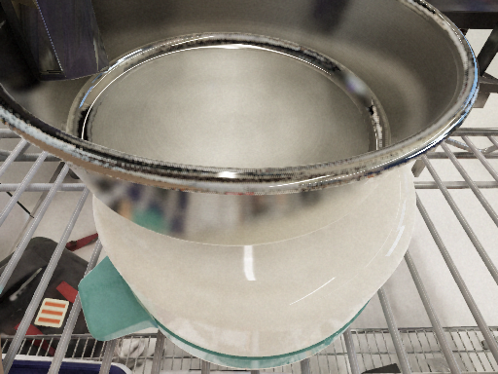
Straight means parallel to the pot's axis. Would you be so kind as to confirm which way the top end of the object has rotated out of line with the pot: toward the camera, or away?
Toward
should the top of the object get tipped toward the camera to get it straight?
no
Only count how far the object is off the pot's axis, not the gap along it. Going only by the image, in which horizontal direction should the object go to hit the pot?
Rightward
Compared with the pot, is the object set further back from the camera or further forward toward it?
Further forward
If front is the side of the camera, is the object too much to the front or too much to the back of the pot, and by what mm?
Too much to the front, 6.5 mm.
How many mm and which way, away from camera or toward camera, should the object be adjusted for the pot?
6.5 mm away from the camera.
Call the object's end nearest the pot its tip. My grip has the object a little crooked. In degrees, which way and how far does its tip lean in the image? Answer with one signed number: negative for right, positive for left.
3°
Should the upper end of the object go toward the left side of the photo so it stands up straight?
Yes
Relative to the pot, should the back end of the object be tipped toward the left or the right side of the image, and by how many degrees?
Toward the left side, 3 degrees
